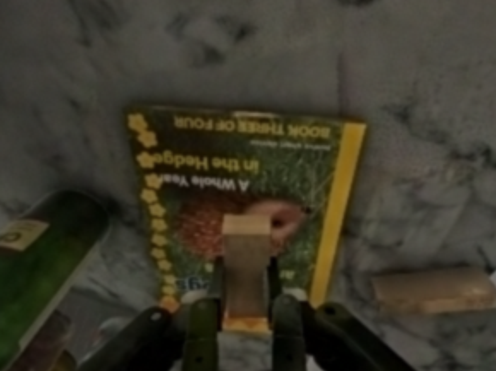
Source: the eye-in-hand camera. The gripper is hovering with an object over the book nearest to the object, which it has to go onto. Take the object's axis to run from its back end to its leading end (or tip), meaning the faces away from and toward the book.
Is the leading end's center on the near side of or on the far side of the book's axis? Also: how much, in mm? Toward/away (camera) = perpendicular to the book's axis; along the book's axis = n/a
near side, 12 mm
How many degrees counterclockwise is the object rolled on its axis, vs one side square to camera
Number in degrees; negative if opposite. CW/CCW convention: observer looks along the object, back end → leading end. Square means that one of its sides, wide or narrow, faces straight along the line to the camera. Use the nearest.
1
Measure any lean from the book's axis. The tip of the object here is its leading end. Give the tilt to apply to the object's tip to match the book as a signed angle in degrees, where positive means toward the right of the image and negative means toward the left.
+6°
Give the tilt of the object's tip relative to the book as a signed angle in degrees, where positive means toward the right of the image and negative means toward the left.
-6°
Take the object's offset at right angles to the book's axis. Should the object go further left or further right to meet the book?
left
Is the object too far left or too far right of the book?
right
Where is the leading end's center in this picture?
(247,260)
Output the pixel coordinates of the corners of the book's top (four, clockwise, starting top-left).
(122,106), (368,124), (315,337), (165,323)
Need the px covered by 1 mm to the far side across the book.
1.0
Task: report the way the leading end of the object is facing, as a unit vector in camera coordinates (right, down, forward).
[-0.04, -0.54, 0.84]
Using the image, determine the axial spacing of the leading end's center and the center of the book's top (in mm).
20 mm
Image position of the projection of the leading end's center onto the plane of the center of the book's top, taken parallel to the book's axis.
(250,237)
